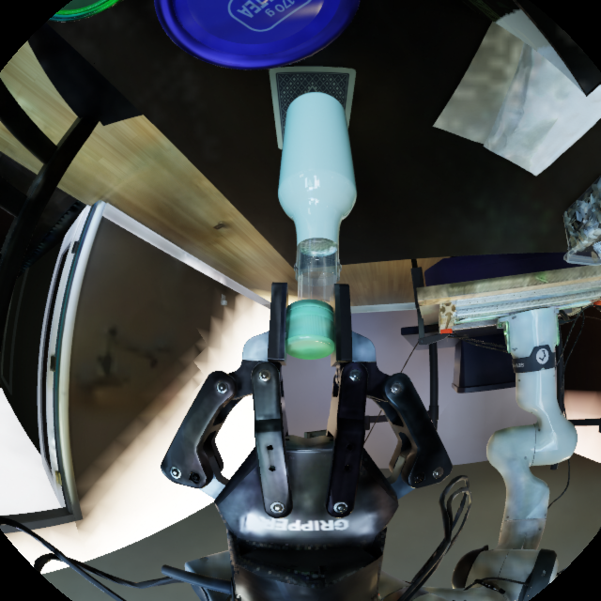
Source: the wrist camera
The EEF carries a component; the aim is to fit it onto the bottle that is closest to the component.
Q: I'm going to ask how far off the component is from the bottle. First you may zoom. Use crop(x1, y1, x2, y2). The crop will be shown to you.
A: crop(260, 280, 370, 390)
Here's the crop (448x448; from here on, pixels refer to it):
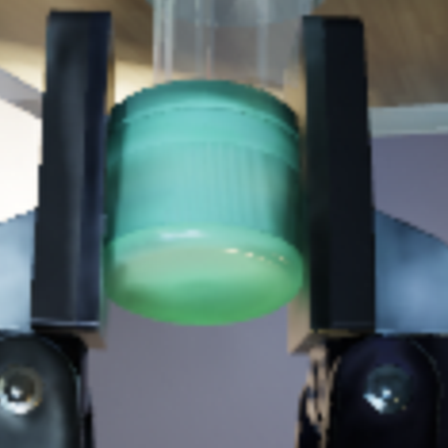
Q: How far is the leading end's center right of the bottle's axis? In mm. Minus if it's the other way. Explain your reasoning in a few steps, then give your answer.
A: Leading end at x=202, y=137, bottle at x=234, y=97
Gap along the axis ≈ 4.7 mm
Pushed straight on, it lands at x=202, y=101
Its miss has a component of 31.2 px left
Scale that way ≈ 8.04 px/mm
Offset = 31.2 / 8.04 = 3.9 mm
So: -3.9
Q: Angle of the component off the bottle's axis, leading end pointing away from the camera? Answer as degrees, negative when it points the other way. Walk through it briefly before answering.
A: If it were straight, the component would be seen about 77° from end-on
It's seen about 57° from end-on
Its back end leans 77 - 57 = 20° closer to the camera, so its leading end points farther from the camera
So: 20
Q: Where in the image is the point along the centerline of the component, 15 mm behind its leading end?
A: x=200, y=245
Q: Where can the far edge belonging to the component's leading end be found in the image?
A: x=203, y=189
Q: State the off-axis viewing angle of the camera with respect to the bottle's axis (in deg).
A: 75
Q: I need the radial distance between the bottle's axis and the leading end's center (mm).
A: 4.3
